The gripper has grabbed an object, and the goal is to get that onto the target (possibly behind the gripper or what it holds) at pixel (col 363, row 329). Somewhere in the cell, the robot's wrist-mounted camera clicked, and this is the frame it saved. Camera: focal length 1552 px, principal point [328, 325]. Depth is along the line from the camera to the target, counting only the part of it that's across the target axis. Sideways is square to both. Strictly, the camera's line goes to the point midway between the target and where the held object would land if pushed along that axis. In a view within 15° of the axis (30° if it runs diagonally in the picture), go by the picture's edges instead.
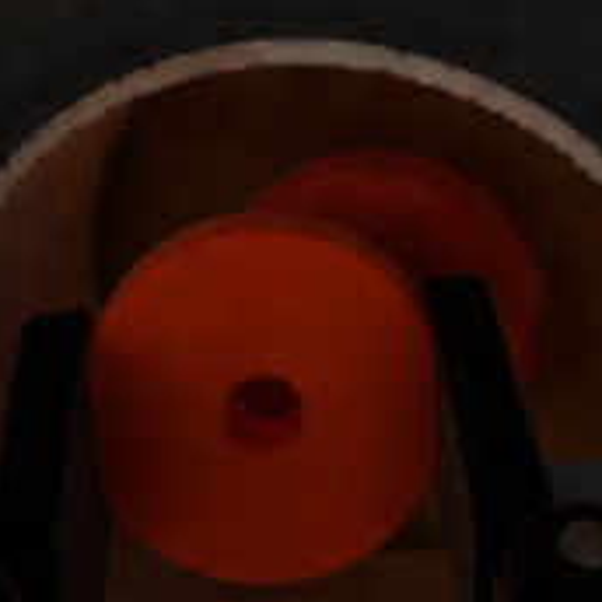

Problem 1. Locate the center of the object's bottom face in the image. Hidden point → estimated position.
[266, 382]

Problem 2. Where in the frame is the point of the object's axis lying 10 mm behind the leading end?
[265, 414]

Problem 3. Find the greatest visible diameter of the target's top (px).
326 px

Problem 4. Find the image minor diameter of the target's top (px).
295 px

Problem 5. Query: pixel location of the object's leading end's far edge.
[200, 534]

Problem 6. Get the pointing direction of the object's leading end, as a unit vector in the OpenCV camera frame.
[-0.03, -0.27, 0.96]

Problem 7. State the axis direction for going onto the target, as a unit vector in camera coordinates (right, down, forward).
[0.17, -0.37, 0.91]

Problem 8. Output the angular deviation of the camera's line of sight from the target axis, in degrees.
24°

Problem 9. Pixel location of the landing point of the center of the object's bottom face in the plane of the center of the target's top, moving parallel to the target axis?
[297, 323]

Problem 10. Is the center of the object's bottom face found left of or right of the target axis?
left

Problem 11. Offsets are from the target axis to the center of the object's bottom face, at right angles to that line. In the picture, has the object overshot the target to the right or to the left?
It has overshot to the left.

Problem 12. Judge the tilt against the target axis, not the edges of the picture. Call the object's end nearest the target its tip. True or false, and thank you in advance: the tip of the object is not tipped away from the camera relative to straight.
False

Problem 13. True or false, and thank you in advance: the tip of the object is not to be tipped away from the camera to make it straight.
True

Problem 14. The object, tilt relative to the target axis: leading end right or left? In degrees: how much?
left, 8°

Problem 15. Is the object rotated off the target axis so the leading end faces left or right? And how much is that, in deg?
left, 8°
